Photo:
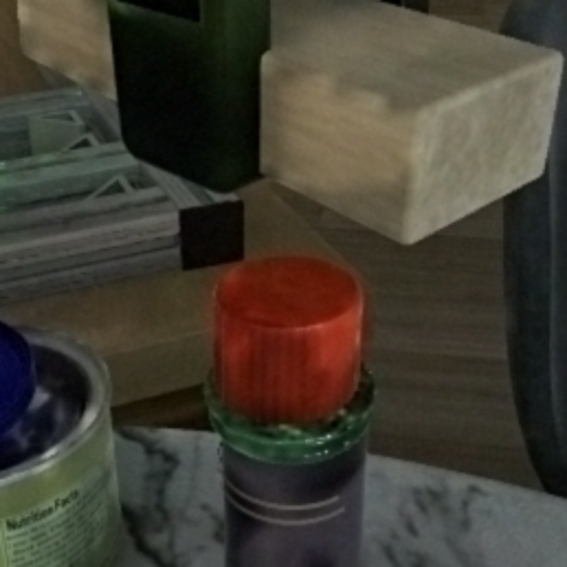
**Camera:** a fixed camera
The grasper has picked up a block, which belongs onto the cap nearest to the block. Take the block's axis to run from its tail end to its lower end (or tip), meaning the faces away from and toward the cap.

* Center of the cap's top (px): (288, 288)
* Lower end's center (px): (250, 114)
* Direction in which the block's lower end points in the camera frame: [0.01, 0.89, 0.46]
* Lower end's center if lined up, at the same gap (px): (286, 98)
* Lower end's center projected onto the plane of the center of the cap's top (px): (255, 309)

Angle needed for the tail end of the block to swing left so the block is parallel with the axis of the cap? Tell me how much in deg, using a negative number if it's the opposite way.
1

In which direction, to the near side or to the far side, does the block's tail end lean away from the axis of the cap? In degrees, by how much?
Near side, 3°

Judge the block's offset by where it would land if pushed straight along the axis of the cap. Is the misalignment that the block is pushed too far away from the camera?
No
